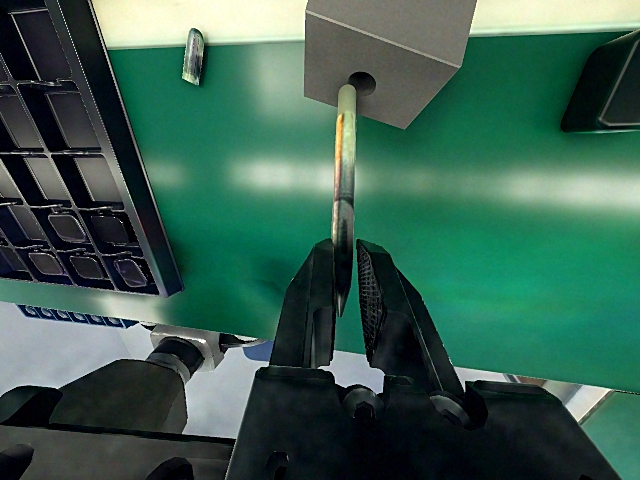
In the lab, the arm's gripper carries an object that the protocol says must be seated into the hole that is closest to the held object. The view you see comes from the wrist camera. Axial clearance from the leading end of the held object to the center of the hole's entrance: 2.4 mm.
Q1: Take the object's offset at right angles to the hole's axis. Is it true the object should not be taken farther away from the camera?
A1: Yes
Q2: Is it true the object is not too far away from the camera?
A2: No
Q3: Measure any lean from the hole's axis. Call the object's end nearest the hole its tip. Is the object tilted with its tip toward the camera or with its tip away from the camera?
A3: It's tilted 6° with its tip away from the camera.
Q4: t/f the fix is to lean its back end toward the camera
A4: false
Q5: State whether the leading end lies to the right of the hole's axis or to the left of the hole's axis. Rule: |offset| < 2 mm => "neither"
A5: Left
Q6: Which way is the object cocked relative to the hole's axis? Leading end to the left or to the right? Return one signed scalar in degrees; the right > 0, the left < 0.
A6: -12
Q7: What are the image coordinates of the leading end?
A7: (347, 91)
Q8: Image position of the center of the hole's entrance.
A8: (361, 84)
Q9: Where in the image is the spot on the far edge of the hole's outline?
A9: (358, 95)
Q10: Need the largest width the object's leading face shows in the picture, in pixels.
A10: 18
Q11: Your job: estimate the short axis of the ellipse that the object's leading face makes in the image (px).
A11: 15
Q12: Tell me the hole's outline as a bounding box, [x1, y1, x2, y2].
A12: [347, 71, 376, 96]
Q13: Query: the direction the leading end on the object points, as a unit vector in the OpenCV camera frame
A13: [0.05, -0.99, 0.15]
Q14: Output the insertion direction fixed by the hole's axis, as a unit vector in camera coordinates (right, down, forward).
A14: [0.26, -0.97, 0.05]
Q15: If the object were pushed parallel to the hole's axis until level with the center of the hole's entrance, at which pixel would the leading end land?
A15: (348, 87)
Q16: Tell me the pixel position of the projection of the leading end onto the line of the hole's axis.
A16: (360, 88)
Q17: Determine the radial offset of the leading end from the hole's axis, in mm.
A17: 7.6
